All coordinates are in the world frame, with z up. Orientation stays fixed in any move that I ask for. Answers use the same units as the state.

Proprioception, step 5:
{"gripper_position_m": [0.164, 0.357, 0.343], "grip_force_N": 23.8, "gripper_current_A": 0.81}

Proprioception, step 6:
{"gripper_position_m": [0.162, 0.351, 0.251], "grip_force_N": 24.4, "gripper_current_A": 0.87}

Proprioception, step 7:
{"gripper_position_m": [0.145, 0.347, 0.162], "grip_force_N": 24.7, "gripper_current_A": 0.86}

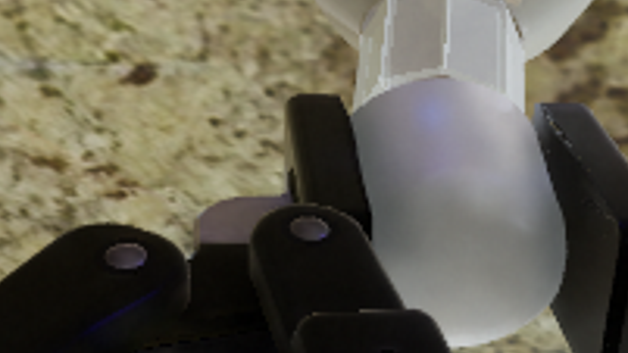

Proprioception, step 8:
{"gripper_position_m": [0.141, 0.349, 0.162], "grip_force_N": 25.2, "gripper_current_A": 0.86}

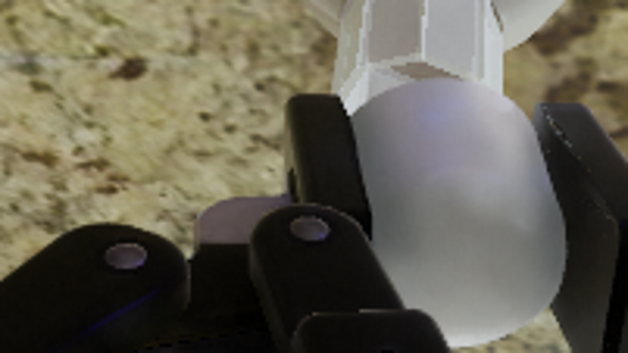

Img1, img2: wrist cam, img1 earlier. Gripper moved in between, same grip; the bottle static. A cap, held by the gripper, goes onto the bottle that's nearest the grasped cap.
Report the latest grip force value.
25.2 N
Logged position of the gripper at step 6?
[0.162, 0.351, 0.251]
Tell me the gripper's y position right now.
0.349
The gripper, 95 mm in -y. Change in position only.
[0.000, -0.095, 0.000]
